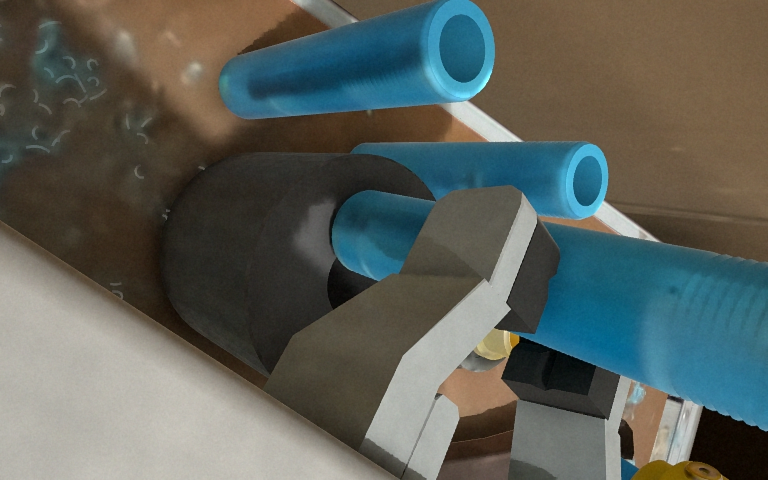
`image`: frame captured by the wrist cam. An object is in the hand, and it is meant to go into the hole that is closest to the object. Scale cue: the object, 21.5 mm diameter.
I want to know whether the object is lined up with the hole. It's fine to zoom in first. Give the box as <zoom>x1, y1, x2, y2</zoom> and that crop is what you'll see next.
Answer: <zoom>280, 80, 640, 440</zoom>
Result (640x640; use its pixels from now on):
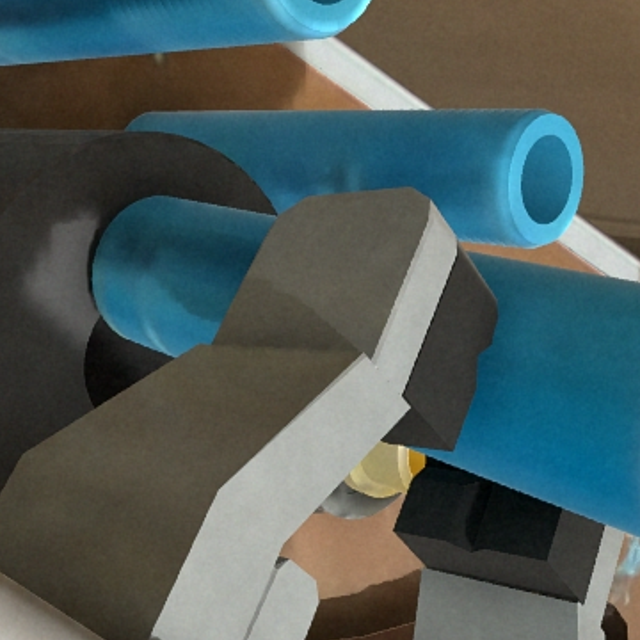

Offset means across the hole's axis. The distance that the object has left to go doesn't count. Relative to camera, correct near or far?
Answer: Far

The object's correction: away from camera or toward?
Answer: Away from the camera.

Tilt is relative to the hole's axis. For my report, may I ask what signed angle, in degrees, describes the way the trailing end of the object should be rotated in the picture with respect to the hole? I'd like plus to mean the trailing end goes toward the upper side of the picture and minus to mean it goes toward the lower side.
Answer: +3°

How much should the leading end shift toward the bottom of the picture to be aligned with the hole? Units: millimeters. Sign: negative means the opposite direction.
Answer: +13.0

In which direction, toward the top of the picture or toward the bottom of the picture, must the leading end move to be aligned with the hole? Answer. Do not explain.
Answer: Down

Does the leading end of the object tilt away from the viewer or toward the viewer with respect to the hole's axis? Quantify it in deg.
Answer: 1° away

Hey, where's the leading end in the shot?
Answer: [154, 269]

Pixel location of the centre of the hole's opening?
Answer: [147, 358]

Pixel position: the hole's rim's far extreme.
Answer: [202, 370]

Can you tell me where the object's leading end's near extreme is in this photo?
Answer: [93, 252]

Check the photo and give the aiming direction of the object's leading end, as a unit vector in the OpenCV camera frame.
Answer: [-0.59, -0.17, 0.79]

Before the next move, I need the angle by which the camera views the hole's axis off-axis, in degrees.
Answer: 38

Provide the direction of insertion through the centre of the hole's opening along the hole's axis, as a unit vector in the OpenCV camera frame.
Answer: [-0.62, -0.12, 0.77]

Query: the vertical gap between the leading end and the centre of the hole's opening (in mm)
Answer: 2.8

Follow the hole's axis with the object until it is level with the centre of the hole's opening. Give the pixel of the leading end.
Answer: [142, 267]
